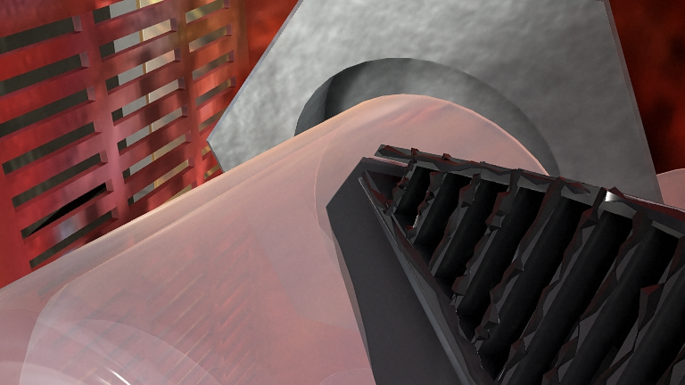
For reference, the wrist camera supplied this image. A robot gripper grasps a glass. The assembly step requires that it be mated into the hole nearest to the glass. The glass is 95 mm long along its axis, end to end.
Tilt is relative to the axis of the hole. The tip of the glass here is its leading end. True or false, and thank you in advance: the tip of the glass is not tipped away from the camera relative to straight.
False

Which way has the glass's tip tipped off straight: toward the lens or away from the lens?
Away from the lens, by 6°.

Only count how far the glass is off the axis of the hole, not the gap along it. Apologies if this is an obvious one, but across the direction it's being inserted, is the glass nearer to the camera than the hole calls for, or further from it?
further

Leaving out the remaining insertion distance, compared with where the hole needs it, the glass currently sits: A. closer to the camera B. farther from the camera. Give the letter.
B

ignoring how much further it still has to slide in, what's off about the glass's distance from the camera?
it's too far

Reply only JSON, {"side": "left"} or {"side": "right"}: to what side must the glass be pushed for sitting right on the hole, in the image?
{"side": "left"}

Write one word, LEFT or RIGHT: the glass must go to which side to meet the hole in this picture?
LEFT

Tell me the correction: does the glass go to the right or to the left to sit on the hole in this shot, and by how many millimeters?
To the left, 6 millimeters

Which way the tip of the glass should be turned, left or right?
It should be turned to the left.
